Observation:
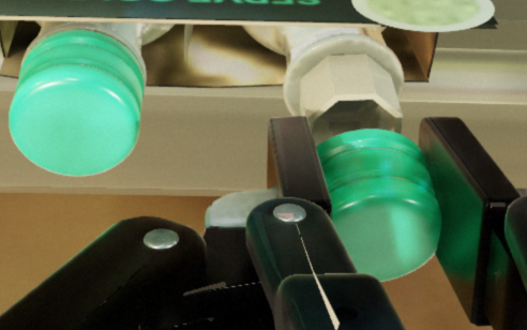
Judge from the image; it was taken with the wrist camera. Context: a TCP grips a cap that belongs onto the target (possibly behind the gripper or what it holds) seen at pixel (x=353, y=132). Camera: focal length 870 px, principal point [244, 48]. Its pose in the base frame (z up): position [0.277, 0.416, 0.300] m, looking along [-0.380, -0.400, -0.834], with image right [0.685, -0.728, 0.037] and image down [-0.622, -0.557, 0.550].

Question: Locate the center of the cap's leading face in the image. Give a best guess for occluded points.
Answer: [361, 173]

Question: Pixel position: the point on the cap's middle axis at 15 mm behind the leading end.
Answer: [373, 235]

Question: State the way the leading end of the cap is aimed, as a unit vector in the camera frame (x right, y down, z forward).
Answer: [-0.05, -0.63, 0.78]

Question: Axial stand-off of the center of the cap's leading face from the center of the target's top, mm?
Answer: 8.2 mm

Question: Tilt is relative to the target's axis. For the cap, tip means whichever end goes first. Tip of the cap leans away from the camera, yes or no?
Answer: No

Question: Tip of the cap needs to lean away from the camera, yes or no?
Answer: Yes

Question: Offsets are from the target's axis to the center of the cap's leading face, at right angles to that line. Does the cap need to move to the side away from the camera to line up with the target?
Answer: No

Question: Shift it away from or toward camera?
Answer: Toward

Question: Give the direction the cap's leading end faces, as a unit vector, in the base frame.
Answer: [0.06, 0.07, -1.00]

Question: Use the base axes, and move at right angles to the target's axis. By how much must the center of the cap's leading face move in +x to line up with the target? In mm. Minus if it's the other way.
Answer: 2.2

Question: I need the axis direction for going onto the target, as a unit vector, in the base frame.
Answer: [0.00, 0.00, -1.00]
